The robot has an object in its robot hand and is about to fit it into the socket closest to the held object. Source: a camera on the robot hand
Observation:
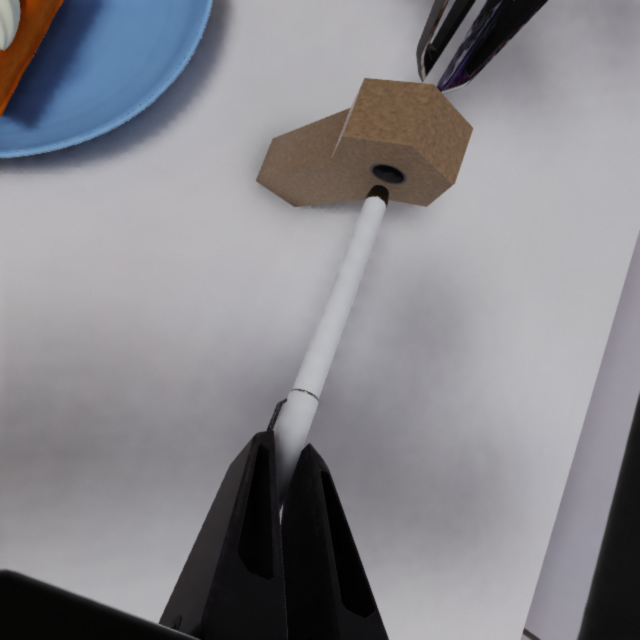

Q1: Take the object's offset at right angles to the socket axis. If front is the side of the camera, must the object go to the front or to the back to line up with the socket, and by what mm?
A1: To the front, 3.1 mm.
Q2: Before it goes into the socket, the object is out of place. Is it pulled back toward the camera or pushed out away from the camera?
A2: Pushed out
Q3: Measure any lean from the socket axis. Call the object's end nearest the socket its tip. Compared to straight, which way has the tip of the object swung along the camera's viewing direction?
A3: Away from the camera
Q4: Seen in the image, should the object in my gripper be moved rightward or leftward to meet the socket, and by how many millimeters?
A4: Rightward, 0.7 mm
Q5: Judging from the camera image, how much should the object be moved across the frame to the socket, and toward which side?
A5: 0.7 mm toward the right
